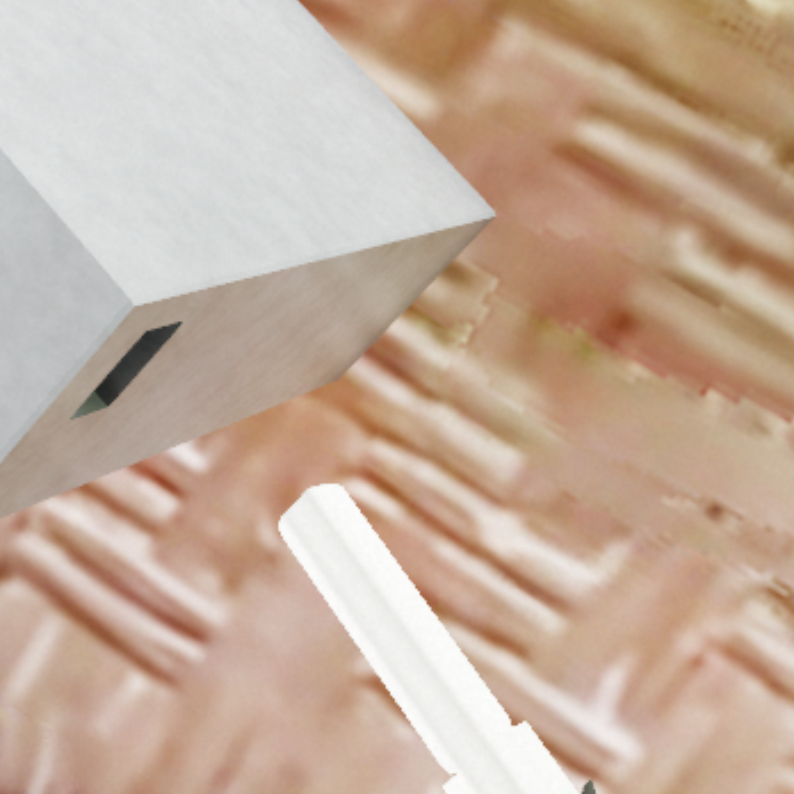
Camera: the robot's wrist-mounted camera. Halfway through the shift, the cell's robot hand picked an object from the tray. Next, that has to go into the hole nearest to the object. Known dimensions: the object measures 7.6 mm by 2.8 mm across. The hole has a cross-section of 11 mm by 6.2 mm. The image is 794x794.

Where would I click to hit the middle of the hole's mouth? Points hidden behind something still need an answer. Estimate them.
(126, 370)
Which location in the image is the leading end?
(304, 501)
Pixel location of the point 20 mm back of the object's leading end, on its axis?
(452, 709)
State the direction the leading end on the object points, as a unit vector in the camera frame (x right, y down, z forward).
[-0.56, -0.74, 0.37]
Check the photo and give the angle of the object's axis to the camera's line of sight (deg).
72°
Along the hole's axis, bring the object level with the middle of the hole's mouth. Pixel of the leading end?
(164, 338)
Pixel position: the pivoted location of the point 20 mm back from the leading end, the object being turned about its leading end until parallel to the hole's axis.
(473, 696)
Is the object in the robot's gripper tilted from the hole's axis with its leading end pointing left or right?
right
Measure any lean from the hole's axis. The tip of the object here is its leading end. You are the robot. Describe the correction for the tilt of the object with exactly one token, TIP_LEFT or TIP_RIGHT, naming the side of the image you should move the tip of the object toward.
TIP_LEFT
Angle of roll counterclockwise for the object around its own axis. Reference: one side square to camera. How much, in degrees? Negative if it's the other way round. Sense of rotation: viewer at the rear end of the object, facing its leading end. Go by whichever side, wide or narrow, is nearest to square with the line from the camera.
+31
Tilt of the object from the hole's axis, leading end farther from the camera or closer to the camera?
farther
